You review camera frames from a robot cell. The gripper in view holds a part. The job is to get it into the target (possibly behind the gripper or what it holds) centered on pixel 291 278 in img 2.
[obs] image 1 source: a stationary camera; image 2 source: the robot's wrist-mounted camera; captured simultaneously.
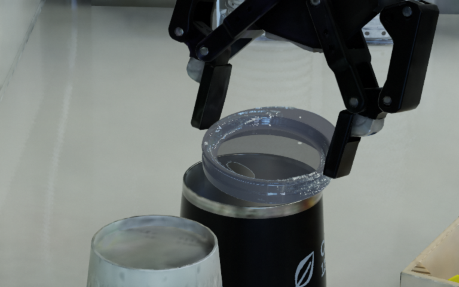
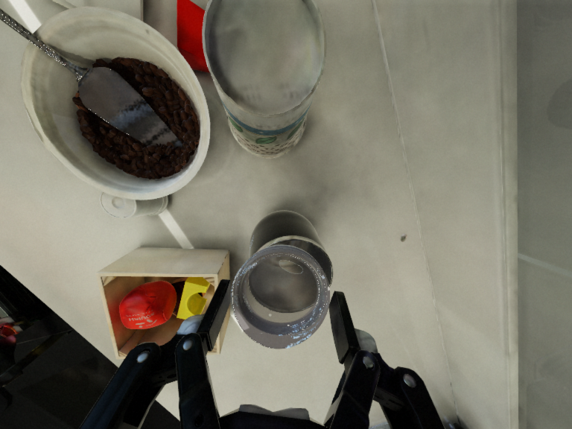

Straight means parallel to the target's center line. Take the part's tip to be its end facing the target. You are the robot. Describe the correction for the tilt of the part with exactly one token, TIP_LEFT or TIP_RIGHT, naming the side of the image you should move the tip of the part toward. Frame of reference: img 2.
TIP_LEFT
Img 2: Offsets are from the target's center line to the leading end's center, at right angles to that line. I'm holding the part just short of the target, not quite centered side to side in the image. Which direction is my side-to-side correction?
Rightward.
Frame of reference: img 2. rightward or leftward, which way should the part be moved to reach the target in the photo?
rightward
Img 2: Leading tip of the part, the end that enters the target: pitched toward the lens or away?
Away
